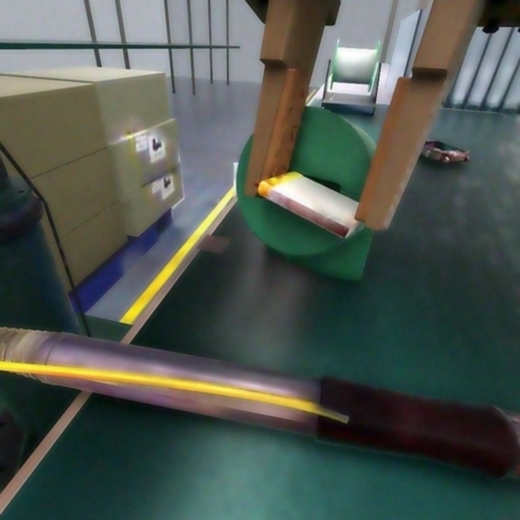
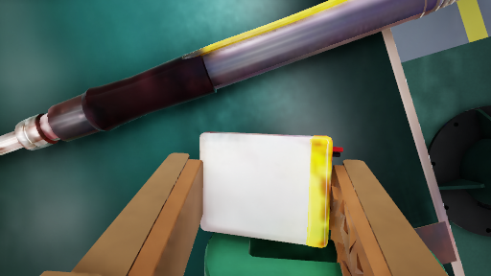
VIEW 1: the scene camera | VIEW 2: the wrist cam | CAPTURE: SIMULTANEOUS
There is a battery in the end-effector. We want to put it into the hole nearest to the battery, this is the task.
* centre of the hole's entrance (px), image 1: x=295, y=184
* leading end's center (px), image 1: x=328, y=193
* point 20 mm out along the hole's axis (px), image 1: x=267, y=185
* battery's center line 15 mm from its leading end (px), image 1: x=309, y=206
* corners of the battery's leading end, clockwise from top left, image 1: x=293, y=169, x=372, y=206, x=365, y=218, x=289, y=181
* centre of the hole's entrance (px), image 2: x=319, y=250
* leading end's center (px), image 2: x=261, y=237
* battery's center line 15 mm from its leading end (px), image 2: x=263, y=167
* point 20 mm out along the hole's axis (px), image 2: x=327, y=161
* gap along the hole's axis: 2.4 mm
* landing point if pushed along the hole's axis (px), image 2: x=261, y=246
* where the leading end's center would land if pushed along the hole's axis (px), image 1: x=331, y=193

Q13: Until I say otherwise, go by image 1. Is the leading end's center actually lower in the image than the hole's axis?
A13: yes

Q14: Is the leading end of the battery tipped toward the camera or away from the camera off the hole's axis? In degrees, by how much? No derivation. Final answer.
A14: 3° toward

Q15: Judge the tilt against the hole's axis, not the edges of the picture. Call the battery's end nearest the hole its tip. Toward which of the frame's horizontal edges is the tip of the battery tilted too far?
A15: Toward the top edge

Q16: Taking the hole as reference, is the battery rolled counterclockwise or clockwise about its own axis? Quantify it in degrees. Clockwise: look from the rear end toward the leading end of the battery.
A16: 12° clockwise

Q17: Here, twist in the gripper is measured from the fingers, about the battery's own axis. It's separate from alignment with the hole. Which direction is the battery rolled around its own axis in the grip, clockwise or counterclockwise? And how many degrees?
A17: 12° clockwise

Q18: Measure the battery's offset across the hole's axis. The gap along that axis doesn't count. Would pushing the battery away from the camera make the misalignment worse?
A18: No

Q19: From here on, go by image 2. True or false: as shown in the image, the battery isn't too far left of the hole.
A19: False
